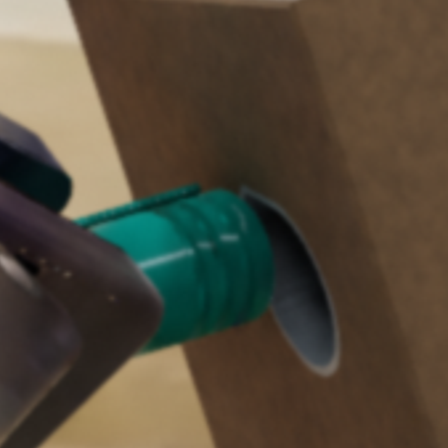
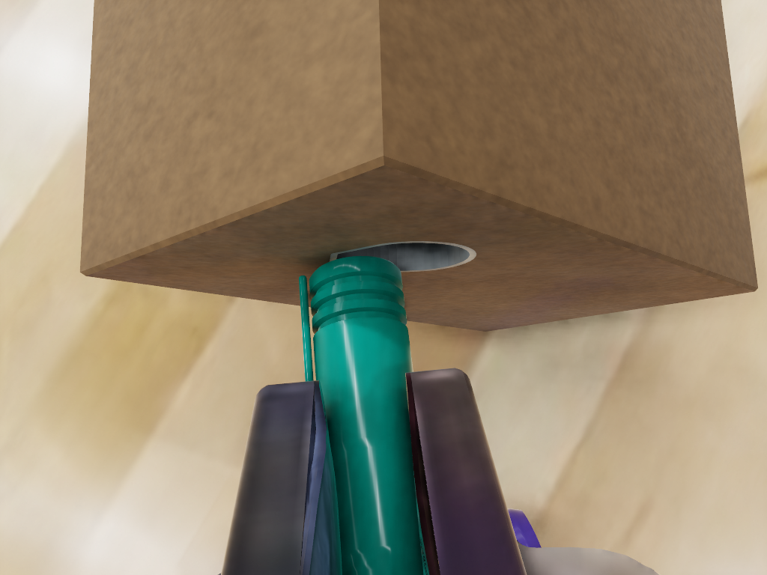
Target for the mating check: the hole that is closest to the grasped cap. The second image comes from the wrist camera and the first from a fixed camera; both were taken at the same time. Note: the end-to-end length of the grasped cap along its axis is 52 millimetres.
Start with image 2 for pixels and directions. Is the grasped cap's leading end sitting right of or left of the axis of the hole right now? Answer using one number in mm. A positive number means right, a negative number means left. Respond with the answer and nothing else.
-6.9
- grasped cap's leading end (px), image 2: (349, 275)
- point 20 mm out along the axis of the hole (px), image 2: (407, 416)
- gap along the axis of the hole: 1.6 mm
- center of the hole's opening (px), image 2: (402, 257)
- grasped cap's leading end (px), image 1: (234, 247)
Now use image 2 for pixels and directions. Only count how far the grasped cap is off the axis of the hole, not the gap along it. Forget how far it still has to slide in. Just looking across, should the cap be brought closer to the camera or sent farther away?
closer
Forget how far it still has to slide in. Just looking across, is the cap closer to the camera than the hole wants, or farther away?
farther away
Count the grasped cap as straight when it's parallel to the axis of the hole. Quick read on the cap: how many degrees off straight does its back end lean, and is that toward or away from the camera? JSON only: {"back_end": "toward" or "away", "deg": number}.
{"back_end": "toward", "deg": 13}
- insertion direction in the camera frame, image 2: [-0.03, -0.98, 0.20]
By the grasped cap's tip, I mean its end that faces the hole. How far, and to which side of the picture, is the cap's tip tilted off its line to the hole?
5° to the left
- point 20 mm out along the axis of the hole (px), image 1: (84, 358)
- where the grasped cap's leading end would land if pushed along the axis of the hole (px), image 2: (349, 263)
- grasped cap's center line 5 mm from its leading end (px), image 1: (187, 262)
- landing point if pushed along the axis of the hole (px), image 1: (249, 241)
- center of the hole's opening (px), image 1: (288, 277)
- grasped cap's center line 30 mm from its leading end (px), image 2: (374, 511)
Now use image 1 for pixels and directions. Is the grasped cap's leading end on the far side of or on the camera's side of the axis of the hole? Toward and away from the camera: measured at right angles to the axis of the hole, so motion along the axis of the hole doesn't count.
far side
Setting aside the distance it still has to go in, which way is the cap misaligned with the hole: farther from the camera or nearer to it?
Farther
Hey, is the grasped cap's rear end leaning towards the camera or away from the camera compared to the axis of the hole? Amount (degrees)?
towards, 13 deg
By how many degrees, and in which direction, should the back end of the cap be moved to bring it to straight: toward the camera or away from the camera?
13°, away from the camera
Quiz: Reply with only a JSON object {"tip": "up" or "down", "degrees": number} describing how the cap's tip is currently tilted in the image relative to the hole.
{"tip": "down", "degrees": 3}
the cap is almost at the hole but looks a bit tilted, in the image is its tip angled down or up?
its tip is angled down.
